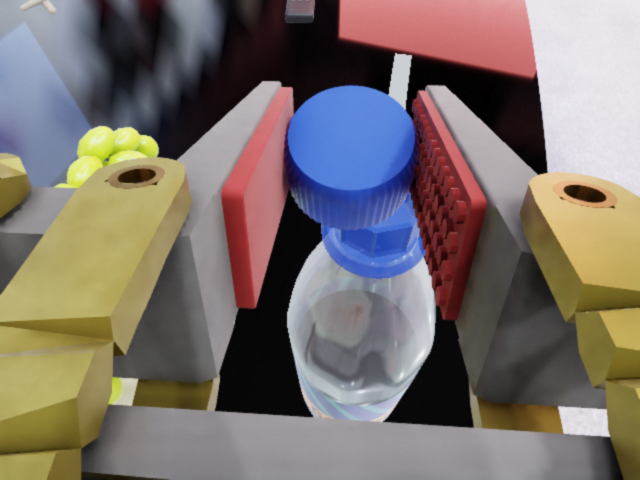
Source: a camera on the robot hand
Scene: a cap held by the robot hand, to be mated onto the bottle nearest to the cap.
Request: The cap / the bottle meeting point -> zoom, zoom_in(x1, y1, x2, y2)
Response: zoom_in(220, 50, 540, 370)
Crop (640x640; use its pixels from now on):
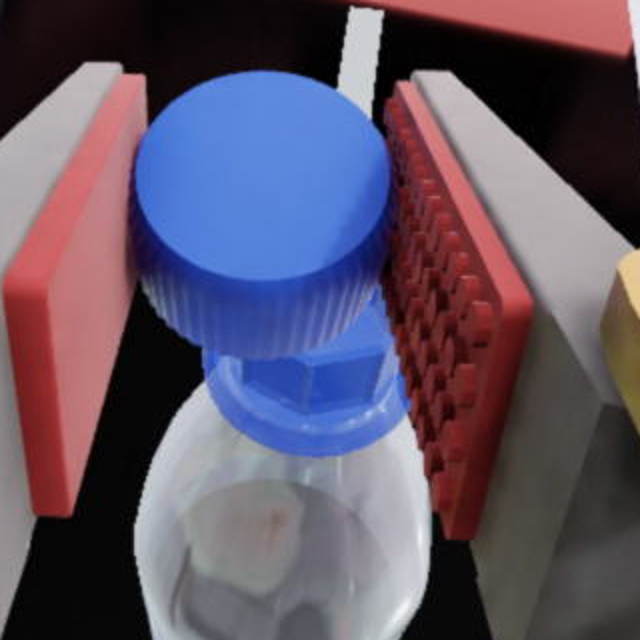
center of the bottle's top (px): (322, 287)
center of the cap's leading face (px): (258, 249)
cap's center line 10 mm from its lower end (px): (260, 202)
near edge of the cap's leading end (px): (243, 360)
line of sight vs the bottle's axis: 39°
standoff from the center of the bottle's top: 7 mm
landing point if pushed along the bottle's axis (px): (256, 284)
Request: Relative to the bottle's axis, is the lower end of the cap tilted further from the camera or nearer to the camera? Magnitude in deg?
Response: 9° further
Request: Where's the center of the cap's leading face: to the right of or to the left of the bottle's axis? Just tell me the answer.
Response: left
